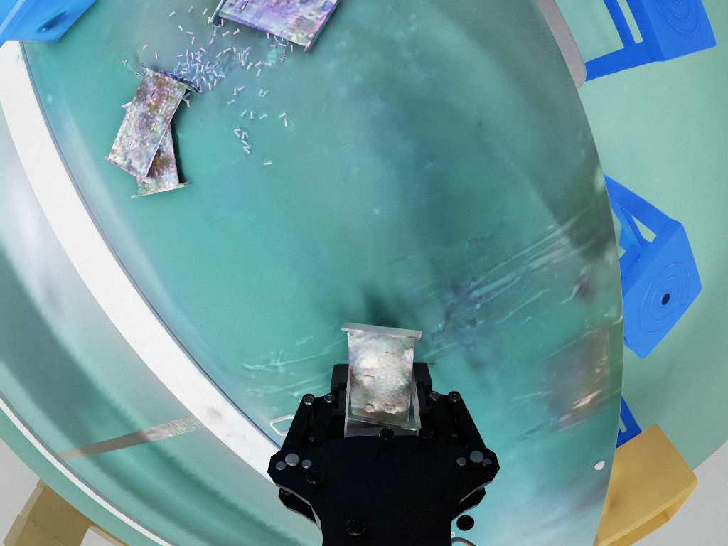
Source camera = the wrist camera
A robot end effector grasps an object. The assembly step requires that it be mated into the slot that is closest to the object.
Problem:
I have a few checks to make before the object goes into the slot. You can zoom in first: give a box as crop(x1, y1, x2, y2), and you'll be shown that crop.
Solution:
crop(280, 330, 440, 490)
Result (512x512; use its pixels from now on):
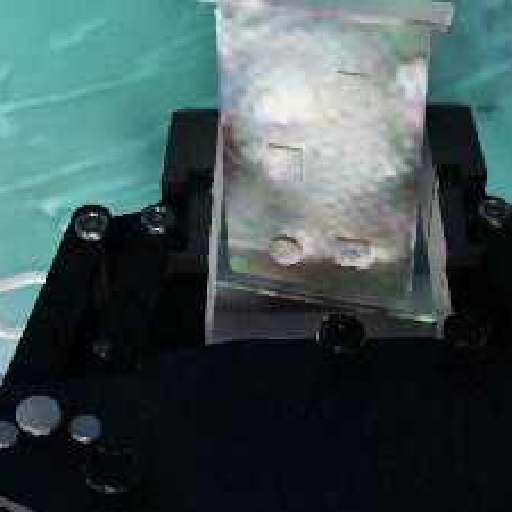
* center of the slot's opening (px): (302, 307)
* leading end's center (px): (321, 284)
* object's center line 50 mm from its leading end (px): (323, 68)
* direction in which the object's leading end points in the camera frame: [0.02, 0.94, 0.34]
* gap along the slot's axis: 9.4 mm
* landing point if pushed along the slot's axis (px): (321, 315)
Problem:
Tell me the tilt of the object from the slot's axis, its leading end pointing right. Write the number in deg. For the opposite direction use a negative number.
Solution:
-1
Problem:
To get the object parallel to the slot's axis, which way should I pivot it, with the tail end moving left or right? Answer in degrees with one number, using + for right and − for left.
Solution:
-1
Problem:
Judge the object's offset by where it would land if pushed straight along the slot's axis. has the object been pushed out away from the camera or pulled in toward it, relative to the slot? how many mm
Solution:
pulled in toward the camera, 2.2 mm
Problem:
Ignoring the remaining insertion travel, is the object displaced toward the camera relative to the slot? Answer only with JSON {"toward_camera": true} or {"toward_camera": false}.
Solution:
{"toward_camera": true}
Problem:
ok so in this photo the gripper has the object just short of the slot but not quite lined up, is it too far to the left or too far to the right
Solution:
too far to the right
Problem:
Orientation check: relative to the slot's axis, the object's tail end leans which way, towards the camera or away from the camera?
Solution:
away
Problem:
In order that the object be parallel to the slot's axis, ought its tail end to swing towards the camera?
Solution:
yes
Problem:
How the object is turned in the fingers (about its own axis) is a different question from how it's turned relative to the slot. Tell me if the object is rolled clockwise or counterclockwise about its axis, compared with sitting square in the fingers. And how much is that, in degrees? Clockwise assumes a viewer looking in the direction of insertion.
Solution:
clockwise, 15 degrees
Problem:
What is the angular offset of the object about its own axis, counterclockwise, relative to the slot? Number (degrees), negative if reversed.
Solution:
-16
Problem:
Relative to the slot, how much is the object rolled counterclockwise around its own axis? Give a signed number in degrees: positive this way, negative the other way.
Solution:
-16
